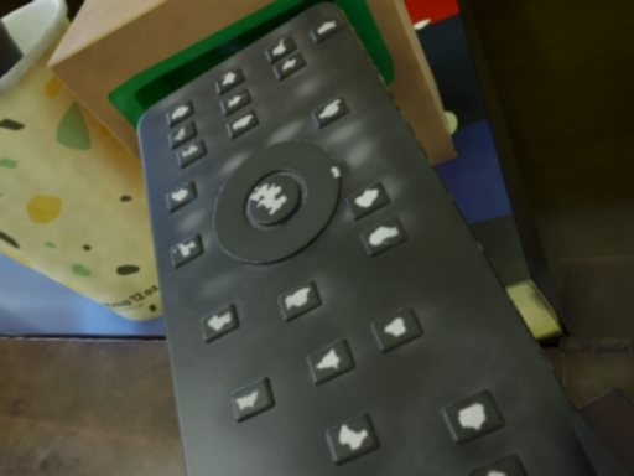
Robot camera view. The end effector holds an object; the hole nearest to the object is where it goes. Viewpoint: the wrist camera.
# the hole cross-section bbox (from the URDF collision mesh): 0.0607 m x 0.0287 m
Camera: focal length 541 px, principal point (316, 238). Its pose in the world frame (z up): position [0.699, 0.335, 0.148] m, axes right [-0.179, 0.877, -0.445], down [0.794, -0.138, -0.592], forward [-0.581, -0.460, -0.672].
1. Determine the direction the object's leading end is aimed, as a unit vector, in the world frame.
[-0.89, -0.41, 0.19]
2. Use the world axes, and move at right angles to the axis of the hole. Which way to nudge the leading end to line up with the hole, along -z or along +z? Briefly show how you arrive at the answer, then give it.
Move right ≈ -0.3 mm, along [-0.17, 0.78, -0.61]
Move to the far side ≈ 4.6 mm, along [0.13, -0.59, -0.79]
z: -0.3 × -0.61 + 4.6 × -0.79 = -3.5 mm
Answer: -z
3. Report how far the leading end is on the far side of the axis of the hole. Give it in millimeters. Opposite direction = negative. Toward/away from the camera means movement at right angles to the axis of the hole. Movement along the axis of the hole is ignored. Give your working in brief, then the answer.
Leading end at (252, 87), hole at (251, 87)
Gap along the axis ≈ 7.0 mm
Pushed straight in, it lands at (254, 73)
Its miss has a component of 14.8 px to the near side
Scale that way ≈ 3.24 px/mm
Offset = 14.8 / 3.24 = 4.6 mm
Answer: -4.6
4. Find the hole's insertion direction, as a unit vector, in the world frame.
[-0.98, -0.21, 0.00]
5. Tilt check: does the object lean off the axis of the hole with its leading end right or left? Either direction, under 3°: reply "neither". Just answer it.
left
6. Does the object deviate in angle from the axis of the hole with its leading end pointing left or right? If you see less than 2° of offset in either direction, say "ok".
left
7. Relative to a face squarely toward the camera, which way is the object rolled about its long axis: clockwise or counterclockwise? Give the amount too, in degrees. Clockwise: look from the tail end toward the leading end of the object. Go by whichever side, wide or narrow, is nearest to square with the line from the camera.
15° counterclockwise
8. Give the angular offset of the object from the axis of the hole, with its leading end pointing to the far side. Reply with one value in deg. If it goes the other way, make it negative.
-2
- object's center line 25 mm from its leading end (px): (275, 153)
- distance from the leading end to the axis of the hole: 4.6 mm
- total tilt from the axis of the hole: 16°
